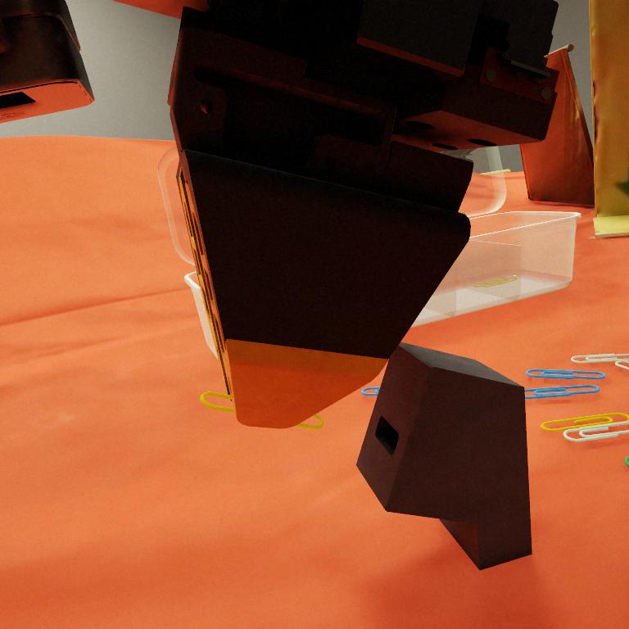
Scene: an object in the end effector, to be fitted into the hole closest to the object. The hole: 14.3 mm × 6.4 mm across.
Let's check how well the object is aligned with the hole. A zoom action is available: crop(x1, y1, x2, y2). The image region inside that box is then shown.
crop(280, 350, 430, 500)
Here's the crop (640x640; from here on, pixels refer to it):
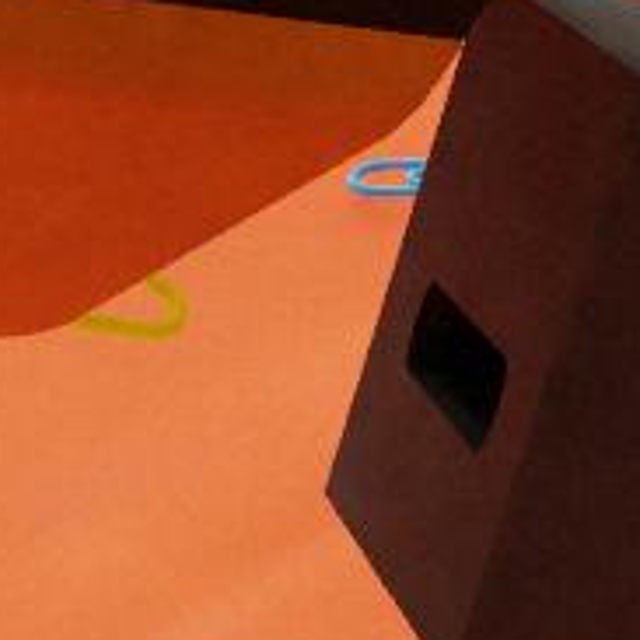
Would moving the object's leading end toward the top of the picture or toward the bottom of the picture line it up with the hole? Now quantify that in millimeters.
Down, 0.5 mm
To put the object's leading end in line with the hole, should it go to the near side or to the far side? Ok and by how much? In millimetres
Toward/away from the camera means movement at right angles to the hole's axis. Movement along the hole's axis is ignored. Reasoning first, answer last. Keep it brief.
Leading end at (185, 306), hole at (454, 364)
Gap along the axis ≈ 15.7 mm
Pushed straight in, it lands at (402, 346)
Its miss has a component of 53.9 px to the far side
Scale that way ≈ 6.63 px/mm
Offset = 53.9 / 6.63 = 8.1 mm
Answer: Near side, 8.1 mm
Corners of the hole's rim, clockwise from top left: (429, 274), (511, 365), (481, 461), (402, 363)
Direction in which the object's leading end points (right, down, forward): [0.91, 0.22, 0.34]
